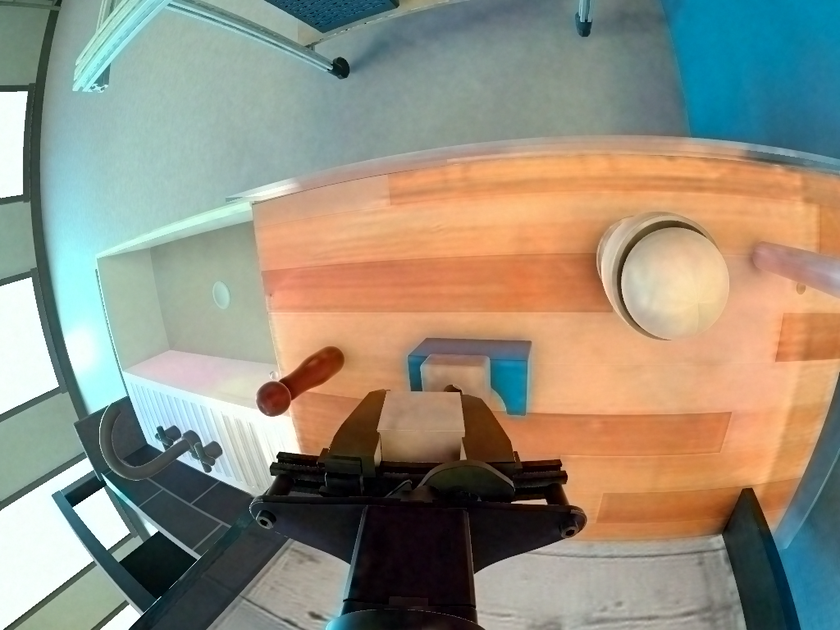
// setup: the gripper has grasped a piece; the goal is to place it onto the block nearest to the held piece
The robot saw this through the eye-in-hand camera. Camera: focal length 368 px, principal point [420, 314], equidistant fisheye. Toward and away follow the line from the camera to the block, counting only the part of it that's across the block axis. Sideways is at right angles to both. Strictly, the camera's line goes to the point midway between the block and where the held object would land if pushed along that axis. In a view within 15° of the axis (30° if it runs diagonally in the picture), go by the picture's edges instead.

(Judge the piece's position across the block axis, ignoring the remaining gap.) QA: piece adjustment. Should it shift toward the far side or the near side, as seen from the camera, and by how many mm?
Near side, 6 mm

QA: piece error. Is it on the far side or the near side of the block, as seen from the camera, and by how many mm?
Far side, 6 mm

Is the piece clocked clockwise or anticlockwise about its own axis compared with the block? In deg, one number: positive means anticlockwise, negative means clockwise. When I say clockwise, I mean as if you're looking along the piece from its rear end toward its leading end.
-6

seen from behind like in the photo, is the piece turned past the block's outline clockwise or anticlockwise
clockwise

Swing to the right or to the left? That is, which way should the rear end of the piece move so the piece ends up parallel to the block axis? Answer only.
left

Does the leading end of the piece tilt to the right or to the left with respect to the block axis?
left

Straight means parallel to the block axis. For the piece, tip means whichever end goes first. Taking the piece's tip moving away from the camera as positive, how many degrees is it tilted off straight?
9°

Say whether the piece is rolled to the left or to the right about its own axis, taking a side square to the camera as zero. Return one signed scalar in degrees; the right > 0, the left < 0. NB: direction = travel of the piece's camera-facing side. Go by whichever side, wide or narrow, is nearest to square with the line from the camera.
-2
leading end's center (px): [423, 421]
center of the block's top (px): [452, 395]
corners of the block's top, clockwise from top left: [418, 364], [484, 367], [486, 424], [424, 419]
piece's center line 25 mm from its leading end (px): [421, 457]
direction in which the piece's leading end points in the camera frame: [0.04, -0.27, 0.96]
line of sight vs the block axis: 32°
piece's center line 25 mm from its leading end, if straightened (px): [399, 455]
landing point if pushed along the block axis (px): [437, 399]
